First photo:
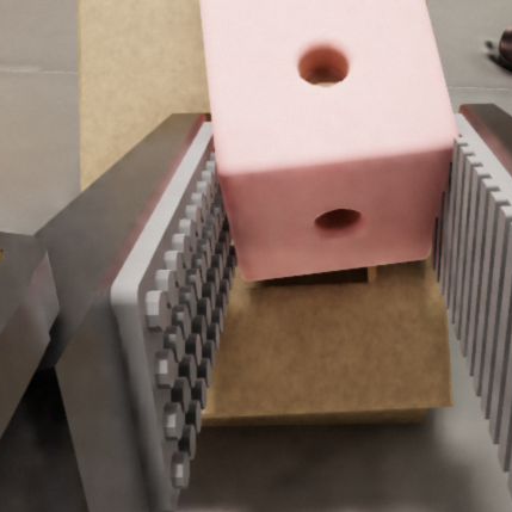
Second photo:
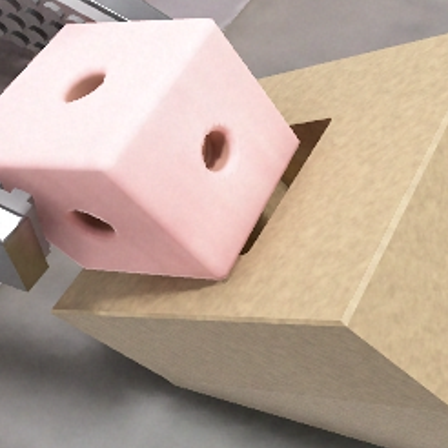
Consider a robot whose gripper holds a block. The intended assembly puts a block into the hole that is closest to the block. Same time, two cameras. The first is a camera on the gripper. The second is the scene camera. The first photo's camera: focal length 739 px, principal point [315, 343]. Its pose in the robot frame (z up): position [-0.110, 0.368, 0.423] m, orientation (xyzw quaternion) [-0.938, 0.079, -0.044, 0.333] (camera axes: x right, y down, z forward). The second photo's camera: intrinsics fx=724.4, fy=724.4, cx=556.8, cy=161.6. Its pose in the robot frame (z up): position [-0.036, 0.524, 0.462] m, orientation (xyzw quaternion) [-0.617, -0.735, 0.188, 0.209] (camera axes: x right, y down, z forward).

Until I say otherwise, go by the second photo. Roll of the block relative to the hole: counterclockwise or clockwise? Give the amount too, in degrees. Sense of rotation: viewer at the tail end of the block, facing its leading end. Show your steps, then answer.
Across its leading end, its midline runs from [153, 276] to [236, 140]
Matched to the hole, that would run from [146, 275] to [242, 141]
So it's rolled about 5° counterclockwise
Answer: 5° counterclockwise
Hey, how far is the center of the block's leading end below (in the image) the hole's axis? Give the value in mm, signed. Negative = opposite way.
+6.7
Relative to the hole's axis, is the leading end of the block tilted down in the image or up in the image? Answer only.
down
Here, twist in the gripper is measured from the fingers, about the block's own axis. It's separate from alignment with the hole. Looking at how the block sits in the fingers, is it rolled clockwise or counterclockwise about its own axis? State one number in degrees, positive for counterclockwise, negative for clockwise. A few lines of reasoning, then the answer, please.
Across its leading end, its midline runs from [153, 276] to [236, 140]
Square in the fingers, that would run from [145, 275] to [244, 141]
So it's rolled about 7° counterclockwise
Answer: +7
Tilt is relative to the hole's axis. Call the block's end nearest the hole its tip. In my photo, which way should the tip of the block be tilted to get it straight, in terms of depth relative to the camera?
Toward the camera
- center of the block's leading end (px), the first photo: [323, 192]
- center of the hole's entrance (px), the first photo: [281, 196]
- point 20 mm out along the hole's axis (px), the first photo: [275, 156]
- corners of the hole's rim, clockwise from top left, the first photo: [188, 113], [367, 105], [376, 281], [194, 290]
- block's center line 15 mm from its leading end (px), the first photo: [323, 134]
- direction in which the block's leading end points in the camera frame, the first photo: [0.01, 0.36, 0.93]
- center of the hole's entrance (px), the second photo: [239, 187]
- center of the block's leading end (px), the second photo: [197, 204]
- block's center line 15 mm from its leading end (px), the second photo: [144, 148]
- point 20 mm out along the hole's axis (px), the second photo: [152, 114]
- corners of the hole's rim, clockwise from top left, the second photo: [234, 135], [333, 117], [247, 255], [145, 258]
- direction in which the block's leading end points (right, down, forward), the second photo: [0.21, 0.64, 0.74]
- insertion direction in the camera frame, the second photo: [0.46, 0.64, 0.62]
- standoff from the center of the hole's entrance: 4.3 mm
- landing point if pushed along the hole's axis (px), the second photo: [216, 218]
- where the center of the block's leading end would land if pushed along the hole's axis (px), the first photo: [323, 199]
